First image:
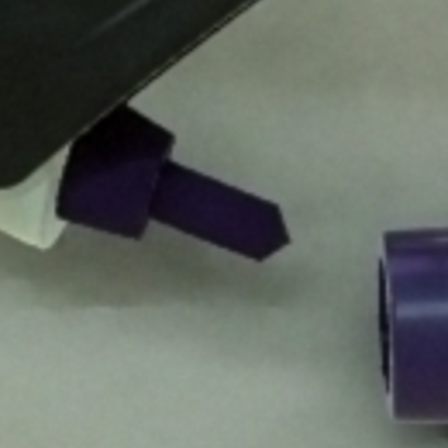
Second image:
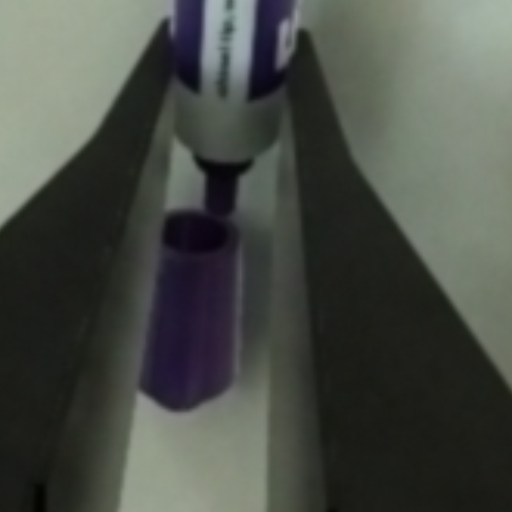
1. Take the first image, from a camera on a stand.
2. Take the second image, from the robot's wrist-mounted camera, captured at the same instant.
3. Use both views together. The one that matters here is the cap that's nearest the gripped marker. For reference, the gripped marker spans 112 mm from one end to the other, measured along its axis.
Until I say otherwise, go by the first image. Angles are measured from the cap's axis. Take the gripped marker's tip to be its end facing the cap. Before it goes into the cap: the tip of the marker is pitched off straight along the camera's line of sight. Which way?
Away from the lens
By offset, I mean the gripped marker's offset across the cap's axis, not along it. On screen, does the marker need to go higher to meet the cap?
No
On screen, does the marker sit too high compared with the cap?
Yes
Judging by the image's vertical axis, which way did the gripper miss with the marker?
Up
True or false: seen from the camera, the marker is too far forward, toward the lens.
False
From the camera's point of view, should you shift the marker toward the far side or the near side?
The near side
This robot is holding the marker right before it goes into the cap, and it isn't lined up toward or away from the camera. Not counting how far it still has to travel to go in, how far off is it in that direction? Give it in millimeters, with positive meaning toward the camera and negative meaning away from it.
-2 mm
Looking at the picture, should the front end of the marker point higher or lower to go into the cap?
higher
